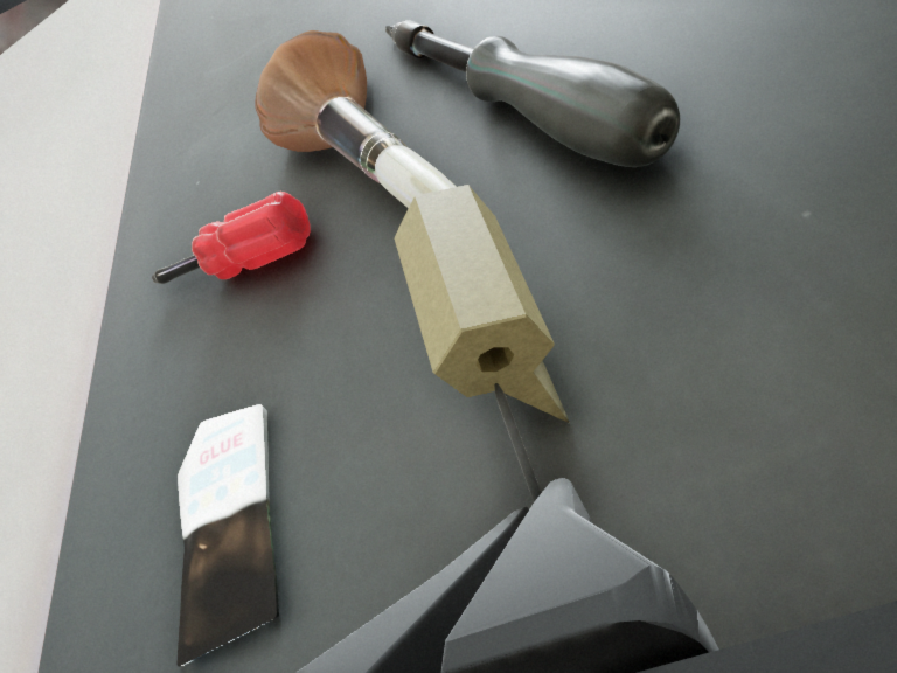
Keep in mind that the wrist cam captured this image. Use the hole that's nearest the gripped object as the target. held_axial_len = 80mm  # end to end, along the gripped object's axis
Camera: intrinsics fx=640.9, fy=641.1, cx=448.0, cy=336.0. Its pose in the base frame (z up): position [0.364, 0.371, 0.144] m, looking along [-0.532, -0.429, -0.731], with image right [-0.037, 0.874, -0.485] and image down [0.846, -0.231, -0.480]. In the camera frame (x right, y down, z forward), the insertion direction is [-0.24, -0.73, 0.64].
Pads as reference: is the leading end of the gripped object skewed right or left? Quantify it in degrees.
left, 1°
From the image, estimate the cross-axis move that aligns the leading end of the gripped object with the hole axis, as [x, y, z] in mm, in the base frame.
[-0.9, 2.6, 4.4]
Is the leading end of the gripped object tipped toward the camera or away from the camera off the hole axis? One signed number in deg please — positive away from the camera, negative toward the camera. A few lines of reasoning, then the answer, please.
If it were straight, the gripped object would be seen about 56° from end-on
It's seen about 70° from end-on
Its back end leans 70 - 56 = 14° away from the camera, so its leading end points toward the camera
Final answer: -14
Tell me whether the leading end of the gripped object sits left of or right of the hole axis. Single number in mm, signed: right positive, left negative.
-1.6
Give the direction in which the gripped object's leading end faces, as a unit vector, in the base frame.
[-0.94, -0.24, 0.24]
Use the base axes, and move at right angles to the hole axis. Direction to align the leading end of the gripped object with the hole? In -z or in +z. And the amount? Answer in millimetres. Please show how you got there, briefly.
Move right ≈ 1.6 mm, along [-0.30, 0.92, -0.25]
Move away from the camera ≈ -4.9 mm, along [0.08, -0.24, -0.97]
z: 1.6 × -0.25 + -4.9 × -0.97 = 4.4 mm
Final answer: +z, 4.4 mm
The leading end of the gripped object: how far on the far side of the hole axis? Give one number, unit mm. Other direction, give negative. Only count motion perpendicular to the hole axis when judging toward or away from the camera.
+4.9
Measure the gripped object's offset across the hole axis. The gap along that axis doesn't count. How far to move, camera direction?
4.9 mm toward the camera.
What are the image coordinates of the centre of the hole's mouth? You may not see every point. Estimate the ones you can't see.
(495, 359)
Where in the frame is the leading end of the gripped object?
(495, 383)
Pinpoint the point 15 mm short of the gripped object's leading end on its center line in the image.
(519, 449)
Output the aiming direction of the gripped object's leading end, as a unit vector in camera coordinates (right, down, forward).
[-0.29, -0.86, 0.43]
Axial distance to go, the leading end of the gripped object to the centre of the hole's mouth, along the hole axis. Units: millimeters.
2.4 mm
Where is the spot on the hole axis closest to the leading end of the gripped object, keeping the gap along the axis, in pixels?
(498, 368)
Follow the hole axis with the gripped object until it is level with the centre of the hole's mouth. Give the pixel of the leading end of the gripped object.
(492, 375)
